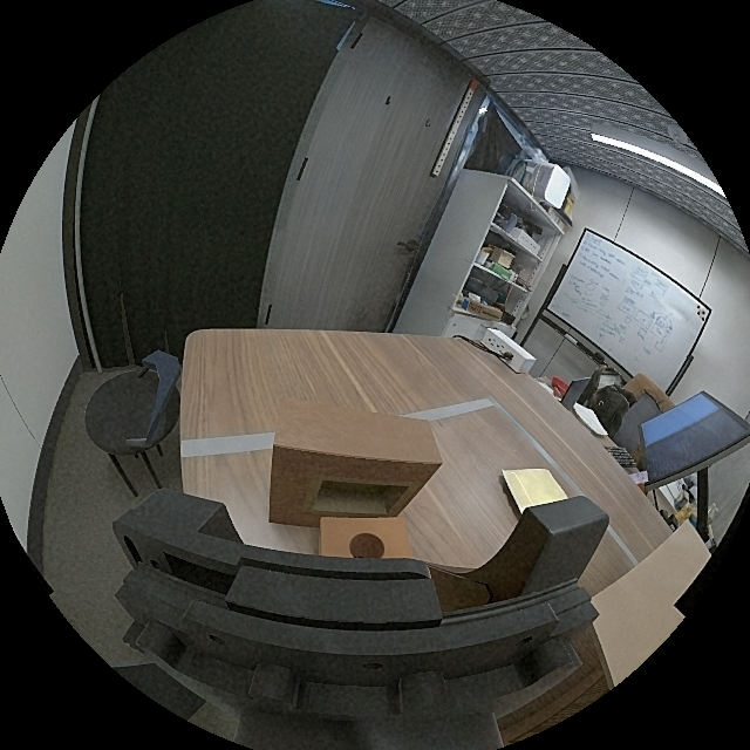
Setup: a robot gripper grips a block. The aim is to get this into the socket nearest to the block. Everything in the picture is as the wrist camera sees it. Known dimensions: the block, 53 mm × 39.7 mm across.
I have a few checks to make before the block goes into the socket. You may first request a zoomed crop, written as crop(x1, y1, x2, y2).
crop(240, 470, 410, 640)
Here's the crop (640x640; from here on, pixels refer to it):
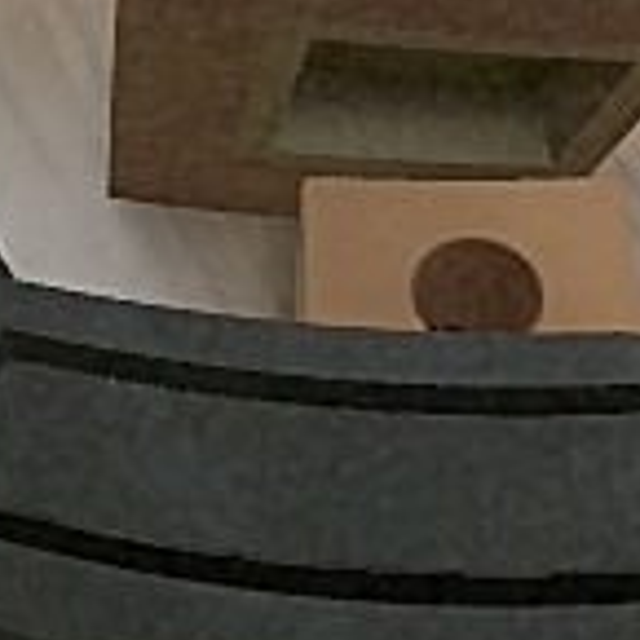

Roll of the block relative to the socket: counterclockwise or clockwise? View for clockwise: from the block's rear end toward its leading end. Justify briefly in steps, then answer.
Across its leading end, its midline runs from (298, 227) to (589, 227)
Matched to the socket, that would run from (300, 219) to (584, 235)
So it's rolled about 7° counterclockwise
=> Counterclockwise

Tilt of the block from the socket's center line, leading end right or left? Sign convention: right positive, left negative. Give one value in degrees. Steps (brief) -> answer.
Leading end at (447, 231)
10 mm back along its center line: (452, 279)
If it were straight, that would be at (453, 281)
The difference has a component of 0.2 px left
At about 5.76 px/mm, that's 0.2 / 5.76 = 0.0 mm
Its rear end leans asin(0.0 / 10) = 0° that way
=> 0

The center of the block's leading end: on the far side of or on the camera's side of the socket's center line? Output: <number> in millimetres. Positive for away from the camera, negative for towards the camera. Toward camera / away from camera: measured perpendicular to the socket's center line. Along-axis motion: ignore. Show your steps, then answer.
Leading end at (447, 231), socket at (446, 112)
Gap along the axis ≈ 15.4 mm
Pushed straight in, it lands at (439, 157)
Its miss has a component of 44.2 px away from the camera
Scale that way ≈ 2.37 px/mm
Offset = 44.2 / 2.37 = 18.6 mm
=> 18.6

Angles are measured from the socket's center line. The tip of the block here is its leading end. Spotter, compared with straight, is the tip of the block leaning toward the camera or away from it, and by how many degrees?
Away from the camera, 6°

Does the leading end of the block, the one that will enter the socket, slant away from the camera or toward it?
away

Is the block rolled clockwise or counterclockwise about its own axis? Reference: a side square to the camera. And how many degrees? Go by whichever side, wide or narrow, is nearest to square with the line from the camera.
Clockwise, 10°

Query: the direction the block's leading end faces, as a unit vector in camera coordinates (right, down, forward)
[-0.12, -0.50, 0.86]
